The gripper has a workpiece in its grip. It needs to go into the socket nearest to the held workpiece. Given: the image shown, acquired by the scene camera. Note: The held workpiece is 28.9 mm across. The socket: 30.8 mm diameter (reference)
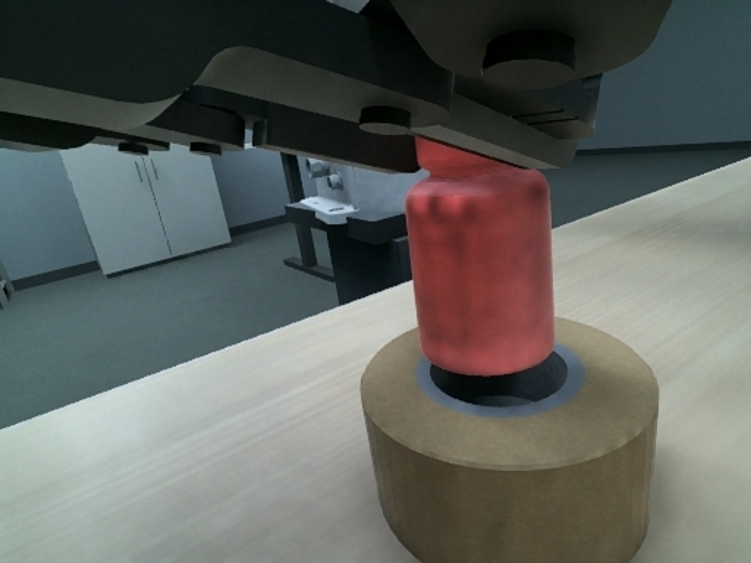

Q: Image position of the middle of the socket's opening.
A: (496, 367)
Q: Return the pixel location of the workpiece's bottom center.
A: (485, 343)
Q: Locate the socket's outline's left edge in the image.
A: (429, 368)
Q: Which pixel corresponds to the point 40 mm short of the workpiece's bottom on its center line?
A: (471, 158)
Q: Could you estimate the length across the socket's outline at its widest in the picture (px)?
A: 138 px
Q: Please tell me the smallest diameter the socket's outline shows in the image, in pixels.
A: 70 px
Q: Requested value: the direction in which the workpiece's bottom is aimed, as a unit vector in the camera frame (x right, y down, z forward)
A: [0.14, 0.94, 0.31]
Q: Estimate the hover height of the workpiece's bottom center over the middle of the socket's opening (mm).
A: 7.9 mm
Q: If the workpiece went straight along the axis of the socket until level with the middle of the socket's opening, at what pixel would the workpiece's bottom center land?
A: (487, 373)
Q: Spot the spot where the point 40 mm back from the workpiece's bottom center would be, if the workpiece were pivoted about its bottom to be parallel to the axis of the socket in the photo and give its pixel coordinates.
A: (472, 158)
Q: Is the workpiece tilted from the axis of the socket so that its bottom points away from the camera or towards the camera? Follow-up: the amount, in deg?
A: towards, 0.4°
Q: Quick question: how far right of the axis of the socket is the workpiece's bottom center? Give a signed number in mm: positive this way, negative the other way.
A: -2.0
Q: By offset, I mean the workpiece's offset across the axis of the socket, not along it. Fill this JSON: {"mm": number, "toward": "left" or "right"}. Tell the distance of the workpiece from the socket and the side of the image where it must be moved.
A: {"mm": 2.0, "toward": "right"}
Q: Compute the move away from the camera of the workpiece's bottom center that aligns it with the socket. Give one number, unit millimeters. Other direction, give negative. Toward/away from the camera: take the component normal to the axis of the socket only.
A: 2.9
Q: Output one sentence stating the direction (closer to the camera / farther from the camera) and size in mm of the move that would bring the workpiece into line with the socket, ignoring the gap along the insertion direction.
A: Move it 2.9 mm farther from the camera.
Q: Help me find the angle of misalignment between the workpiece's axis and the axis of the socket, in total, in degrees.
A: 0.5°
